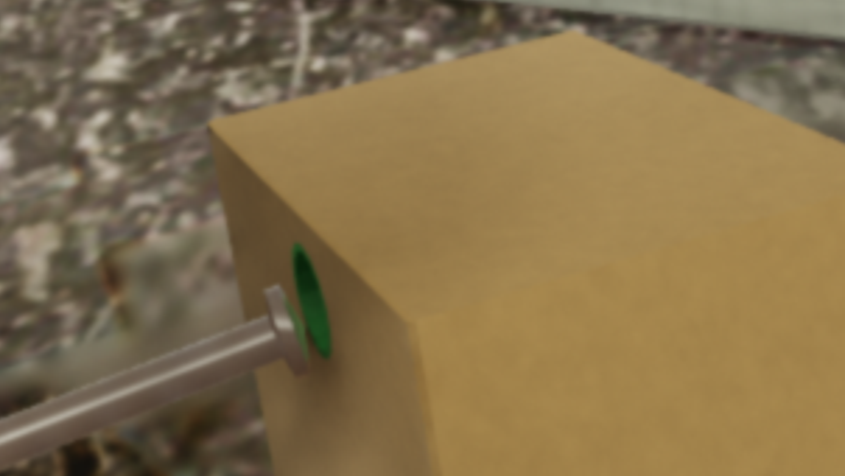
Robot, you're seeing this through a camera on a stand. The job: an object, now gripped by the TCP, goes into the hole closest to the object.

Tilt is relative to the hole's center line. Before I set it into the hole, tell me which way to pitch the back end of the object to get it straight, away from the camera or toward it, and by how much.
Toward the camera by 11.7°

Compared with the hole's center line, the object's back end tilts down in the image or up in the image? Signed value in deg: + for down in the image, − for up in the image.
5.2

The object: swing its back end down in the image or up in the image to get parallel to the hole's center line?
Up

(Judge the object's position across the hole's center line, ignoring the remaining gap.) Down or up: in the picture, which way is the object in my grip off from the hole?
down

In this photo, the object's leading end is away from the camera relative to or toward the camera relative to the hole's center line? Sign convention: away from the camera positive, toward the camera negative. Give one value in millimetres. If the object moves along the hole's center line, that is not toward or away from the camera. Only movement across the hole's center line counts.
0.9

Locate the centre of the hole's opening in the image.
[311, 301]

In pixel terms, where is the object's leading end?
[304, 326]

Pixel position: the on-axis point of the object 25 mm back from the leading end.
[68, 417]

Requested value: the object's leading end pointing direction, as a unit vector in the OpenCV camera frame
[0.93, -0.35, 0.12]

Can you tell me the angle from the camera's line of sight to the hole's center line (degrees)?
78.3°

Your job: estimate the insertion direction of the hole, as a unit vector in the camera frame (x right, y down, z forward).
[0.93, -0.22, 0.30]

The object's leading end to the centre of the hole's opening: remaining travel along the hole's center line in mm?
1.2 mm

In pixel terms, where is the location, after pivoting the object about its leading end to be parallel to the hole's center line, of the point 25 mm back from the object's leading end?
[60, 396]

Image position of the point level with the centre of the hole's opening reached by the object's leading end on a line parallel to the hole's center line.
[315, 322]
